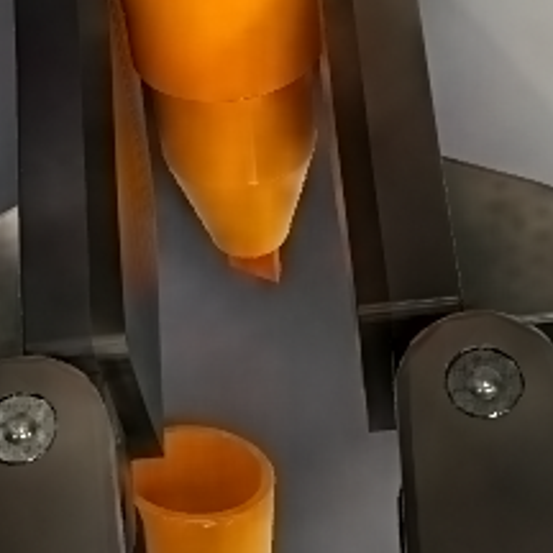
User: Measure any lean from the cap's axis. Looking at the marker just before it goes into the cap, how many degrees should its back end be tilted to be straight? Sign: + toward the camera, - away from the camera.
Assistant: -11°

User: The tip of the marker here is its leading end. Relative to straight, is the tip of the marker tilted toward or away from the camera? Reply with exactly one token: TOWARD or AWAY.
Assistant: AWAY

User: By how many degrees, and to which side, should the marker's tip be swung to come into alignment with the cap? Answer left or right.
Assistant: 9 degrees, left

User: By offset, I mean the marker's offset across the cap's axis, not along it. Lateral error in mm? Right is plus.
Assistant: 4.9 mm

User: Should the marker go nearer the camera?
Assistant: Yes

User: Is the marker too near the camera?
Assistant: No
